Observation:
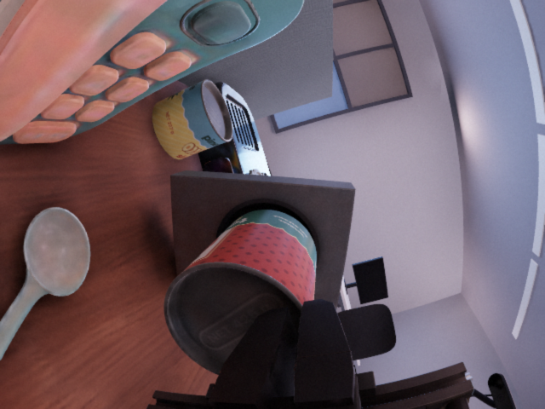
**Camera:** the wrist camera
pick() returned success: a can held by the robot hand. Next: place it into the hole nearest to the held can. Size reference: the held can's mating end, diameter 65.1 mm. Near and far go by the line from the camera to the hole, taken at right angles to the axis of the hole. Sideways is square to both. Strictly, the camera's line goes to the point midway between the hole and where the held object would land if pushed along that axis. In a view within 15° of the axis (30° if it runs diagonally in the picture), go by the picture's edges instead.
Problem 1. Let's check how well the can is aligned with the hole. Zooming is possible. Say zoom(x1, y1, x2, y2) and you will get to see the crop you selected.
zoom(190, 180, 390, 380)
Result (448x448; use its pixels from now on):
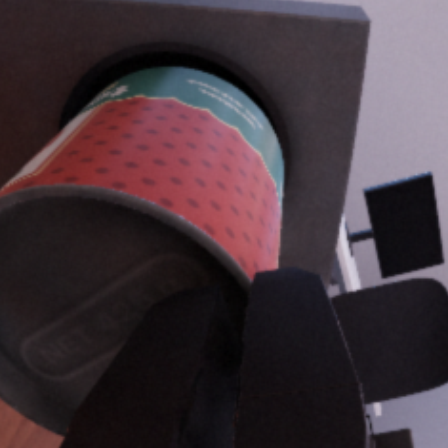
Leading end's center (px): (175, 170)
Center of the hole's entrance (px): (170, 158)
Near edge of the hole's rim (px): (212, 61)
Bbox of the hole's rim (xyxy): [66, 52, 280, 250]
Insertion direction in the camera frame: [0.16, -0.25, 0.95]
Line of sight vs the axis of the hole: 26 degrees
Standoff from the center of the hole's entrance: 5 mm
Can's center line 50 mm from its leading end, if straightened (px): (137, 260)
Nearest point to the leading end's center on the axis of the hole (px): (167, 165)
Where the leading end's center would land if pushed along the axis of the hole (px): (178, 163)
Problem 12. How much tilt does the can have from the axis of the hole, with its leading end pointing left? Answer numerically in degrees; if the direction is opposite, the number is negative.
-1
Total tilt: 1 degree
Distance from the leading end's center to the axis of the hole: 3 mm
